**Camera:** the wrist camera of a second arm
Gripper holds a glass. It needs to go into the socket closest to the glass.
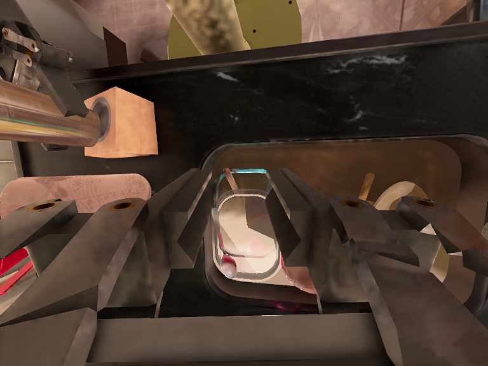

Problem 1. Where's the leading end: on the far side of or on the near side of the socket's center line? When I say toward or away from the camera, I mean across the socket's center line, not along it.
Near side
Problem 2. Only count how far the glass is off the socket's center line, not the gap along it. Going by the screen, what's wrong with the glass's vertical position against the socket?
It's low
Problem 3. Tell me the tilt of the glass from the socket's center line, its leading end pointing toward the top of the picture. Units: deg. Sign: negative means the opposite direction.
0
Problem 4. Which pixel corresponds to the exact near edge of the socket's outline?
(108,121)
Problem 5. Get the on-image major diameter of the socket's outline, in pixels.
37 px
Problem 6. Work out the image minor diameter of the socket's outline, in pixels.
18 px
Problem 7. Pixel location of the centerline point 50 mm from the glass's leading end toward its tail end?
(42,118)
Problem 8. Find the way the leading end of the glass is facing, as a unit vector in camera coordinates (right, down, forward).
[0.50, 0.00, 0.87]
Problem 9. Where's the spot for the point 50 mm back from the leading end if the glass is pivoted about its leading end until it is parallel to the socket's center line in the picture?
(42,118)
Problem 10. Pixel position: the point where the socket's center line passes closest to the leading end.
(90,117)
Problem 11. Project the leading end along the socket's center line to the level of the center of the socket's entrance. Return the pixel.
(101,131)
